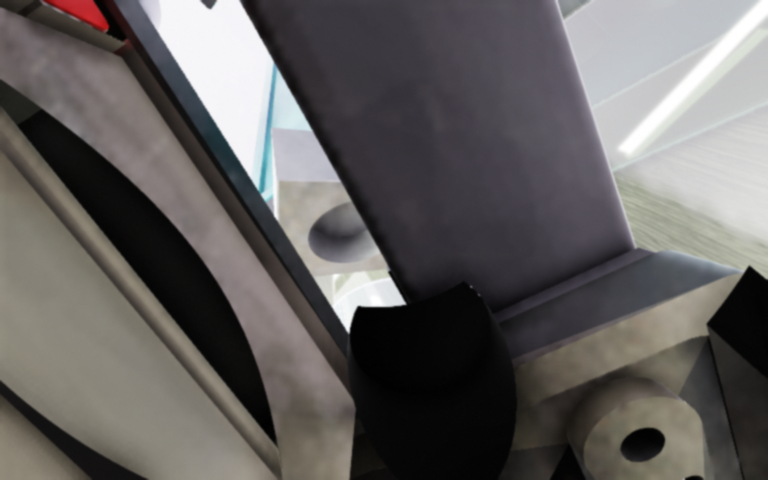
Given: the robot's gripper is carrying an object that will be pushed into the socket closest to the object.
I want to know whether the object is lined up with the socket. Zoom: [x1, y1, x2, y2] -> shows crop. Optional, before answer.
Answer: [270, 150, 490, 370]
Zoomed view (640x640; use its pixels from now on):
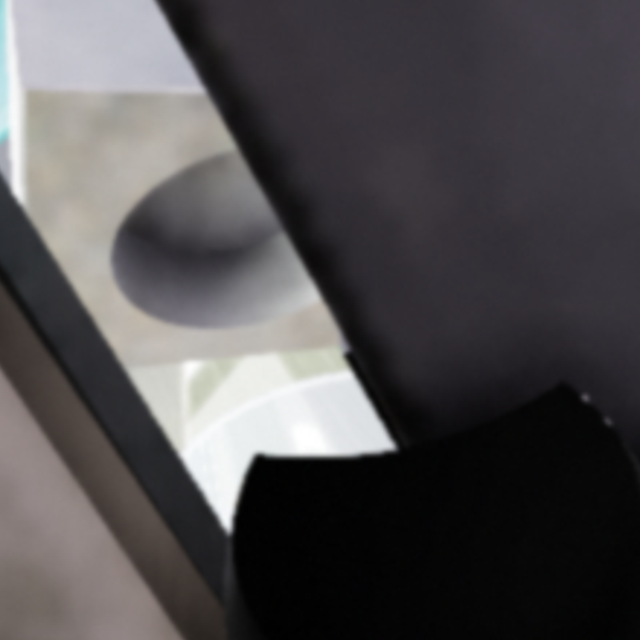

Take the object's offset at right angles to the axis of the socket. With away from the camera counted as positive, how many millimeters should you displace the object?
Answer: -8.7 mm
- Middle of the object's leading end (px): (312, 449)
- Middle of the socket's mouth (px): (252, 247)
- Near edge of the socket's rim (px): (224, 152)
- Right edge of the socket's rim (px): (384, 208)
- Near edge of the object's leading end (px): (291, 382)
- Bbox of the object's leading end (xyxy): [172, 368, 443, 515]
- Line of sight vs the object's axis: 65 degrees
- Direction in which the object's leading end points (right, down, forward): [-0.28, -0.75, 0.60]
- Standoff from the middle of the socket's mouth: 30.0 mm
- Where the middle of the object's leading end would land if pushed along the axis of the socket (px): (261, 280)
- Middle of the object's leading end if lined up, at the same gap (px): (305, 421)
